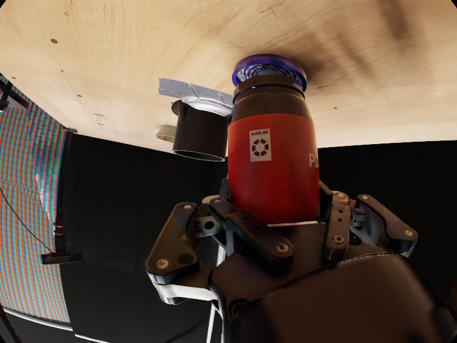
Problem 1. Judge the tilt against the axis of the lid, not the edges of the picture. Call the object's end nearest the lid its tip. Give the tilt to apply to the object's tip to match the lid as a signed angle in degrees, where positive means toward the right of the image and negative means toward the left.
+10°
